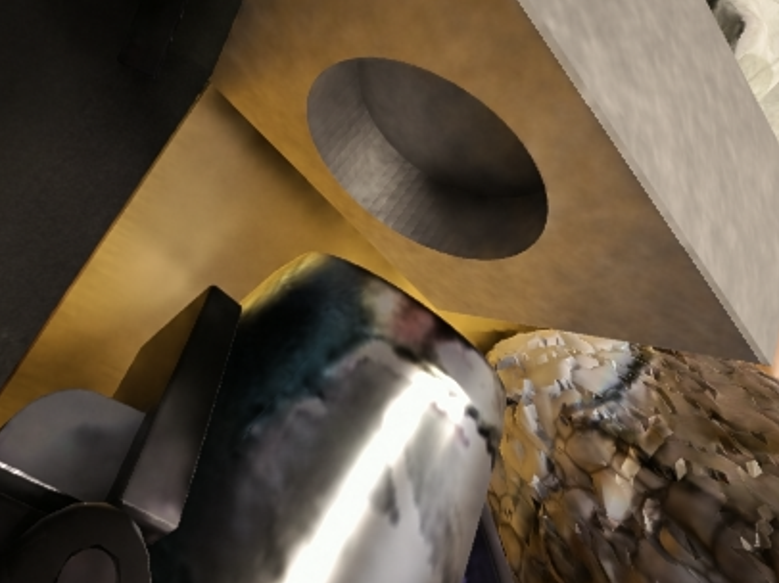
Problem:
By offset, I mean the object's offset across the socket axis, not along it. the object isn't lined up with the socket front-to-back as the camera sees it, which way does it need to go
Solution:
forward, toward the camera
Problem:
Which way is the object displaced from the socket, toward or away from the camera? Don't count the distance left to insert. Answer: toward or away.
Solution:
away
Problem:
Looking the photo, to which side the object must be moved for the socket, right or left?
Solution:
Left
